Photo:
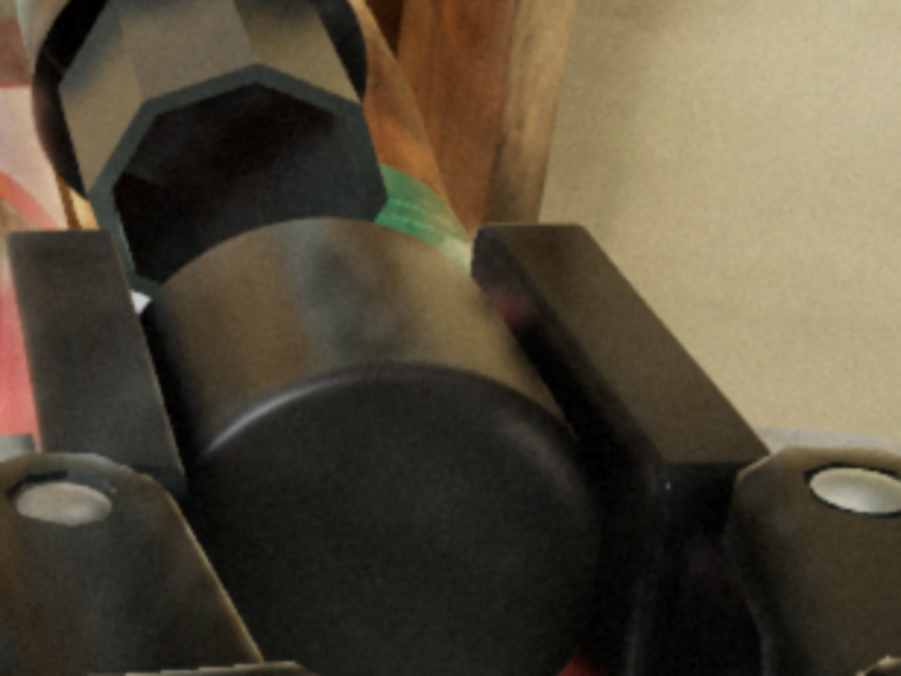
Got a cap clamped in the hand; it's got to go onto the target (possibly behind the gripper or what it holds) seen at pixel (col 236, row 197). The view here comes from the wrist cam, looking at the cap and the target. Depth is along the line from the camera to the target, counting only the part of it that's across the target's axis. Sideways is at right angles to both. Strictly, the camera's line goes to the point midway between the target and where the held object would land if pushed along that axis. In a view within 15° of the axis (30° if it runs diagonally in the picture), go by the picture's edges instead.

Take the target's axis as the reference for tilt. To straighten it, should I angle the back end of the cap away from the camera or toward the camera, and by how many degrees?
Away from the camera, 6.8 degrees
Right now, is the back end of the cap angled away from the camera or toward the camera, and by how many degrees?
Toward the camera, 6.8 degrees
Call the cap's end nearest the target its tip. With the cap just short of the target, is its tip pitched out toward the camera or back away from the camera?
Back away from the camera
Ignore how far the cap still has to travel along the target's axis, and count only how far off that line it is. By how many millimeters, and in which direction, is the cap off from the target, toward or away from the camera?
2 mm away from the camera
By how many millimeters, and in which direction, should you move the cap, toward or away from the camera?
2 mm toward the camera
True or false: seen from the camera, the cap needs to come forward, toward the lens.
True
